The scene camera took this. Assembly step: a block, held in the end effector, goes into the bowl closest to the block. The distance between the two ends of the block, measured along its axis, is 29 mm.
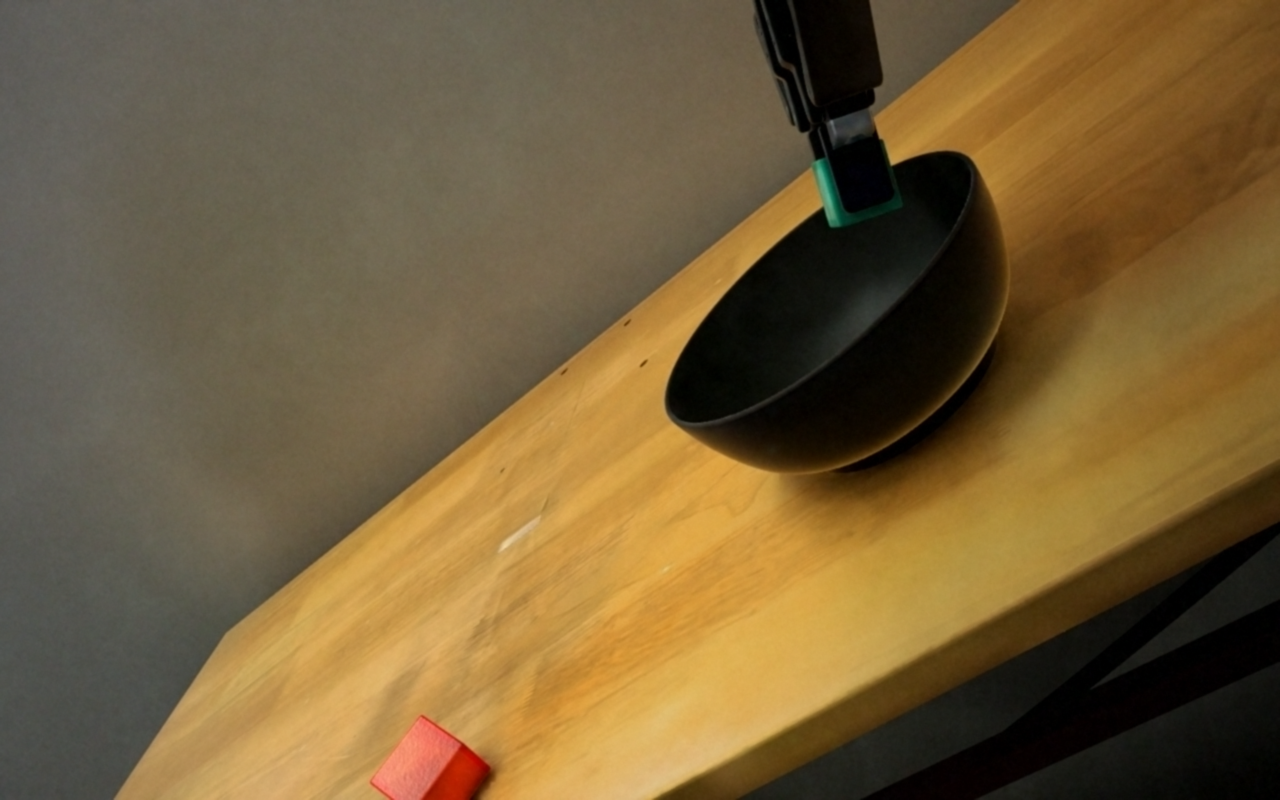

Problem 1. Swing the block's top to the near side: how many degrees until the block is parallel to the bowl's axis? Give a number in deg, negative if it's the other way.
14
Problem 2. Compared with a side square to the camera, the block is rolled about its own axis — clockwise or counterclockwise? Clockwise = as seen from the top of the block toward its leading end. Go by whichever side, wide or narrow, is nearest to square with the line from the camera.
counterclockwise
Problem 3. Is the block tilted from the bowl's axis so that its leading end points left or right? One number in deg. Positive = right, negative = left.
-23
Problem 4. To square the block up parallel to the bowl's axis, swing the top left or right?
left
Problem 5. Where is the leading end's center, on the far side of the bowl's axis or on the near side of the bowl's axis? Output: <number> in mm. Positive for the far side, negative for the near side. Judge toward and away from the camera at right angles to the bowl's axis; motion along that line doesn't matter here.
-6.4
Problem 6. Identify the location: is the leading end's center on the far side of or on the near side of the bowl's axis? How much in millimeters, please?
near side, 6.4 mm
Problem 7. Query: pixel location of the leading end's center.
(865, 217)
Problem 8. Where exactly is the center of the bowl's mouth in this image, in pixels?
(807, 284)
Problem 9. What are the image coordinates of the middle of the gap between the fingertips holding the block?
(861, 207)
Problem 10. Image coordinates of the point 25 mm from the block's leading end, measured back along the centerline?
(848, 160)
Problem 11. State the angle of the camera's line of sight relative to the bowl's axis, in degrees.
72 degrees
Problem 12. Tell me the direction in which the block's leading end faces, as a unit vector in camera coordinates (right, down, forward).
[0.32, 0.94, 0.14]
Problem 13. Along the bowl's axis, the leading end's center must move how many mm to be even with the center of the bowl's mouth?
8.4 mm
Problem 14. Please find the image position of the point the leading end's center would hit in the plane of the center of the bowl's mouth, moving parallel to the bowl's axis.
(877, 231)
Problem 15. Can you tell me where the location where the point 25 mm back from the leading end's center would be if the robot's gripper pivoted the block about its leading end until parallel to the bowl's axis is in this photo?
(829, 173)
